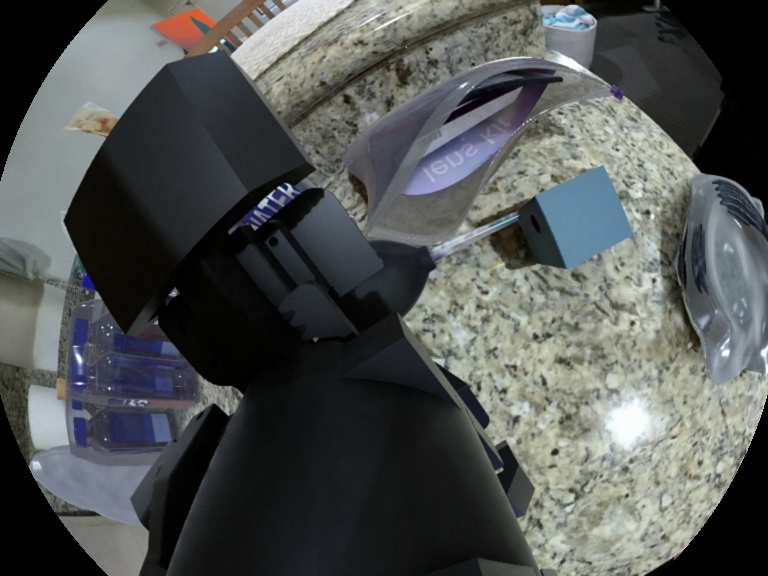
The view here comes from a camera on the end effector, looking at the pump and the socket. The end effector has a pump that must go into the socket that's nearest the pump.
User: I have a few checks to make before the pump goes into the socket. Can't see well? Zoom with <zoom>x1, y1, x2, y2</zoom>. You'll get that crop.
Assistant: <zoom>470, 170, 570, 270</zoom>
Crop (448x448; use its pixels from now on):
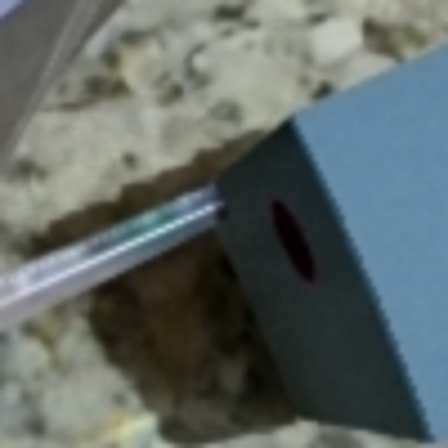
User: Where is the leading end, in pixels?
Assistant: [225, 199]
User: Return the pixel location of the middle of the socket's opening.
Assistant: [292, 241]
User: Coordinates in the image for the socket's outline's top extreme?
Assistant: [273, 199]
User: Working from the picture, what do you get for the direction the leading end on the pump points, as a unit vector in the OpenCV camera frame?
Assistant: [0.86, -0.41, -0.30]
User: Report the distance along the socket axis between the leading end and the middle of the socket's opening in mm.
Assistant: 4.8 mm
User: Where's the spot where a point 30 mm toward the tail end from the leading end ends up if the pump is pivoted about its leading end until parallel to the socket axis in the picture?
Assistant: [11, 299]
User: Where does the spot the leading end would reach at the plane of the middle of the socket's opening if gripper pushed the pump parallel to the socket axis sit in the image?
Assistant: [258, 183]
